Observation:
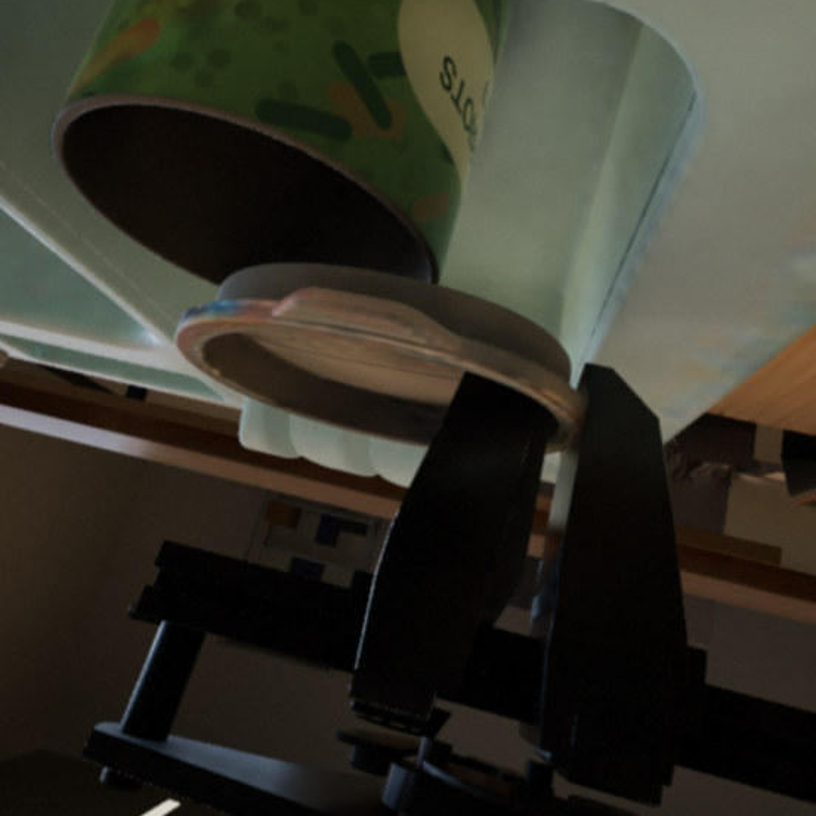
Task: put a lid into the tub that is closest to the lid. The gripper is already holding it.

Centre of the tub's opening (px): [256, 236]
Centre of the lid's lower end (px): [395, 344]
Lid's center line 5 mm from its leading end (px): [388, 373]
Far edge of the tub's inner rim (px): [254, 298]
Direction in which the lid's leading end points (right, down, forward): [0.21, -0.94, 0.26]
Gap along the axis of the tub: 11.4 mm
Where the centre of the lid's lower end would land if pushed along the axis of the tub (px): [413, 282]
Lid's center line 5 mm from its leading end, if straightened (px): [387, 372]
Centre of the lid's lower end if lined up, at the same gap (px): [233, 298]
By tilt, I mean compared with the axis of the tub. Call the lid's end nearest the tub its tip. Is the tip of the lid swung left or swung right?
It's swung left.
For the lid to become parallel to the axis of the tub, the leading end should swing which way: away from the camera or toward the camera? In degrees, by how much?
0 degrees
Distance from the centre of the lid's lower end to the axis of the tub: 26.8 mm
